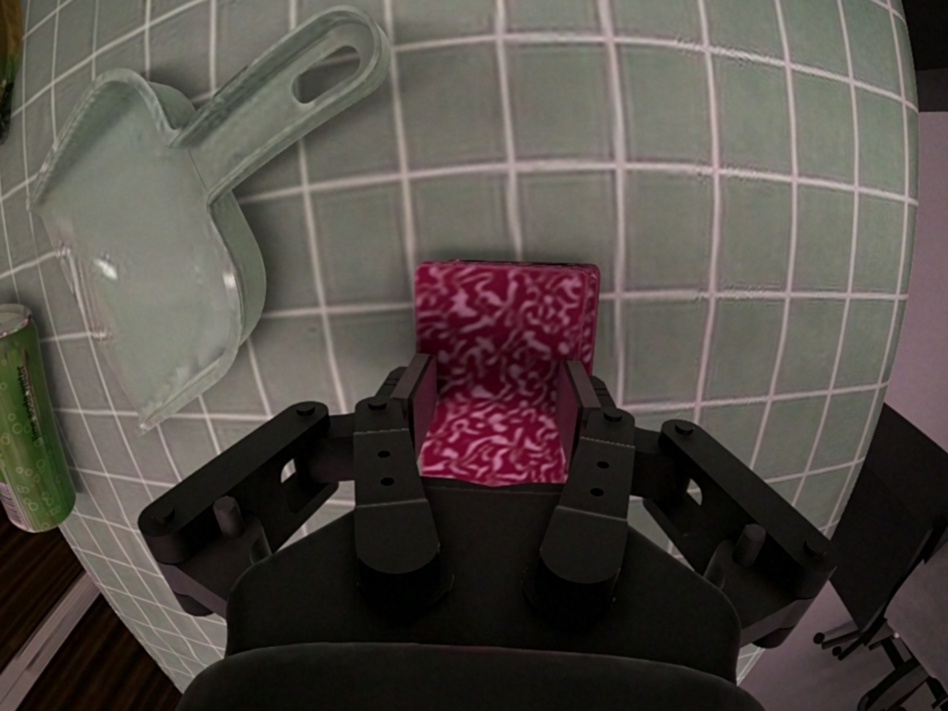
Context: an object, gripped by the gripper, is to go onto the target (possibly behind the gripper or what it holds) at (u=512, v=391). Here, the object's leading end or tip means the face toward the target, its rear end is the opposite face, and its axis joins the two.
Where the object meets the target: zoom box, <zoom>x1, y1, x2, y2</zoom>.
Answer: <zoom>270, 180, 670, 580</zoom>
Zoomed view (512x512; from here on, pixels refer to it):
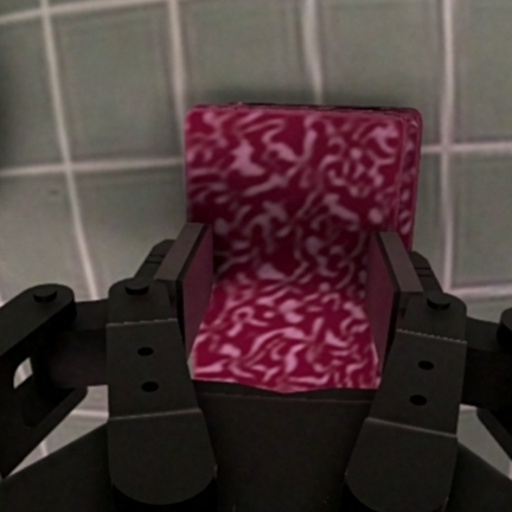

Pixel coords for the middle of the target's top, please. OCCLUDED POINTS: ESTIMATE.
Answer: (310, 271)

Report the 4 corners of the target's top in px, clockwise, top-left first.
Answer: (206, 115), (423, 120), (391, 394), (215, 391)

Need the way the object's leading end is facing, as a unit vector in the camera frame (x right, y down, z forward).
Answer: [0.06, -0.39, 0.92]

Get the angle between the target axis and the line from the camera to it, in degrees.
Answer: 26 degrees

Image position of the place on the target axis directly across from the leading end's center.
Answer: (310, 273)

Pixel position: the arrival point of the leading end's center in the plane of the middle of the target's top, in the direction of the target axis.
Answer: (290, 261)

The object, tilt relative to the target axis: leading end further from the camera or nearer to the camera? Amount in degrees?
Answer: nearer, 1 degree

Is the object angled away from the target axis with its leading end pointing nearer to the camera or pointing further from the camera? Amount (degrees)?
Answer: nearer, 1 degree

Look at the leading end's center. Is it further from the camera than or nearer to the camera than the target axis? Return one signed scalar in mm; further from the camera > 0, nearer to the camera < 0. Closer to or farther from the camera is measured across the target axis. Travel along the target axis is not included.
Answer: -3.4

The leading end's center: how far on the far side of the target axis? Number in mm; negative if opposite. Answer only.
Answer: -3.4

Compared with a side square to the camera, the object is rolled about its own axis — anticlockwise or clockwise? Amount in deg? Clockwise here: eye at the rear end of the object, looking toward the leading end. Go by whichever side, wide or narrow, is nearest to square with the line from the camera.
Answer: clockwise, 1 degree

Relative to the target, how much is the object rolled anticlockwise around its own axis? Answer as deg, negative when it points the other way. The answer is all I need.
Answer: -1
